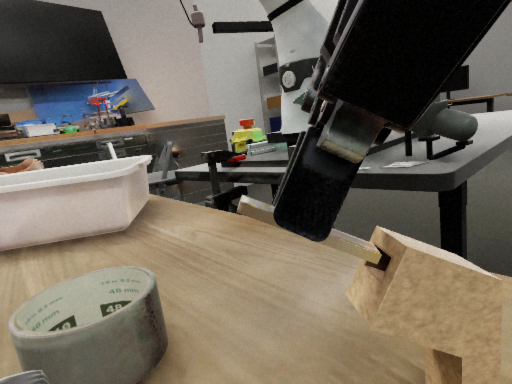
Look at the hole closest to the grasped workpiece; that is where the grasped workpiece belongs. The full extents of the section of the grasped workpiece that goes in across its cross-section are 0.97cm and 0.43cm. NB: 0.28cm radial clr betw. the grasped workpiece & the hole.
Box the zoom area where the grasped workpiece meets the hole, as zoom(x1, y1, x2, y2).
zoom(280, 210, 420, 350)
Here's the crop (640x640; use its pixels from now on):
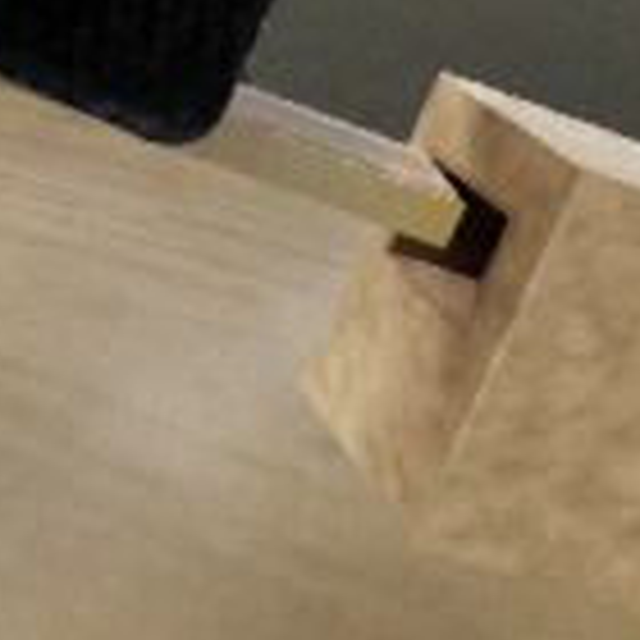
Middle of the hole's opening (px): [445, 235]
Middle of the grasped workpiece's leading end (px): [440, 200]
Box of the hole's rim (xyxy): [387, 155, 510, 324]
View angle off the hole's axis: 59.0 degrees
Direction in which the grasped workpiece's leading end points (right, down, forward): [0.94, 0.35, 0.03]
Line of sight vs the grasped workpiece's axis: 66.2 degrees
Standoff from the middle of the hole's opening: 4 mm
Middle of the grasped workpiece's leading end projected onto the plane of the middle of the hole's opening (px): [477, 213]

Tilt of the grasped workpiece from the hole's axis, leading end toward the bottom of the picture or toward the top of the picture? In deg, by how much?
Down, 1.1 degrees

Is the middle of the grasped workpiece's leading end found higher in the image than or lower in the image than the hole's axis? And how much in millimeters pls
Higher, 3 mm

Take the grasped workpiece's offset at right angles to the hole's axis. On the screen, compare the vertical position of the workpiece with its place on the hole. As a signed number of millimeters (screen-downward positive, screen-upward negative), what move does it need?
+3 mm

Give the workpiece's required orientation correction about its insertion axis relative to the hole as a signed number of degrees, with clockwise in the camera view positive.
-8.6°

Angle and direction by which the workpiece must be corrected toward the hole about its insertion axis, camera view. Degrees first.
8.6° counterclockwise

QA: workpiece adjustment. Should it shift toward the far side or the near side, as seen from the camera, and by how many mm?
Far side, 4 mm

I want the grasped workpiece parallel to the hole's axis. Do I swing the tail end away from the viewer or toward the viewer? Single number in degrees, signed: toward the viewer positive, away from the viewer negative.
6.7

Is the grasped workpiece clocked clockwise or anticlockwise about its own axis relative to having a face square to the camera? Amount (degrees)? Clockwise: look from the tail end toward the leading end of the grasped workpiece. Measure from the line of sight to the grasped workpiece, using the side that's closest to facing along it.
Clockwise, 20.3 degrees
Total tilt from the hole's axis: 6.8 degrees
